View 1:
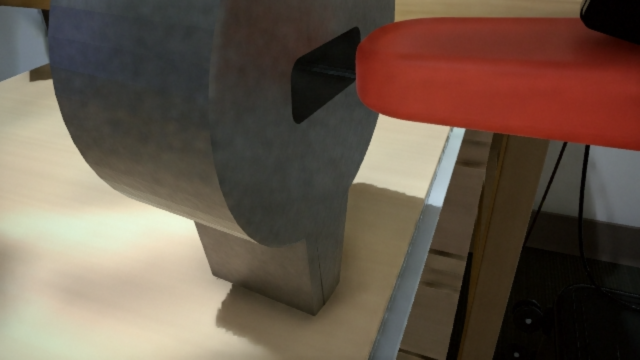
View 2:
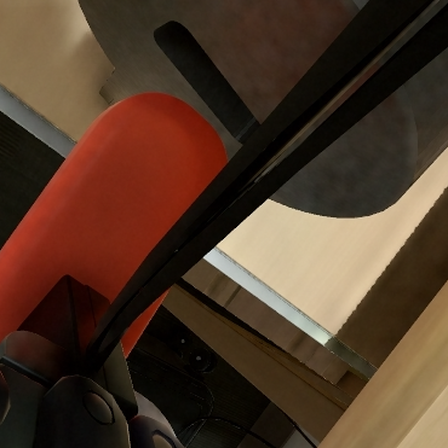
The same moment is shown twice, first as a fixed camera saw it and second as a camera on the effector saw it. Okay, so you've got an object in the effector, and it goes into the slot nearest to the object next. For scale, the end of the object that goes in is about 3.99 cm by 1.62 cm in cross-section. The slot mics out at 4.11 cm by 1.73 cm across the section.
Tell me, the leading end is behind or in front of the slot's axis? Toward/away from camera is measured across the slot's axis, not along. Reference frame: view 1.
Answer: In front

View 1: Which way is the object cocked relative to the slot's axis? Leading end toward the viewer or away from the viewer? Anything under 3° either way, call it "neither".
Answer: Toward

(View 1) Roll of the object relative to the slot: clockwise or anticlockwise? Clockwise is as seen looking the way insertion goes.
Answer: Anticlockwise

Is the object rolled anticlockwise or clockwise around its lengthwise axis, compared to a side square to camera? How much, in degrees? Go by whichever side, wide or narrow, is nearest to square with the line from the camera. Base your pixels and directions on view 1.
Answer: 20° anticlockwise

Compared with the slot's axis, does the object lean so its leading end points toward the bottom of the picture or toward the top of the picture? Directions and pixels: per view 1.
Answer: Down

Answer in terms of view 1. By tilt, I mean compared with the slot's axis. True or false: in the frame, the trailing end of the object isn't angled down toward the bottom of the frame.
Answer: True

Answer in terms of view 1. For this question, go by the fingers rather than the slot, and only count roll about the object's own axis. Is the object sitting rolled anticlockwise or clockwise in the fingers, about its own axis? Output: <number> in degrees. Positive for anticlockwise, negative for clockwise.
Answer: 1
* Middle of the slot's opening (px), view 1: (329, 71)
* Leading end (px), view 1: (362, 61)
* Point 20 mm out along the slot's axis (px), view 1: (398, 83)
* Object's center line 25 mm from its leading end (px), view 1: (461, 67)
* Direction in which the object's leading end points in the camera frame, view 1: [-0.93, -0.14, 0.35]
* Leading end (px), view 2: (190, 115)
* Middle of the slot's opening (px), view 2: (213, 90)
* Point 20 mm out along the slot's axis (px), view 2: (162, 151)
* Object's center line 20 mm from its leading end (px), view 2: (144, 184)
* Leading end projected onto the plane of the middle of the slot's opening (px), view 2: (218, 82)
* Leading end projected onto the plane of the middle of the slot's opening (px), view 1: (326, 56)
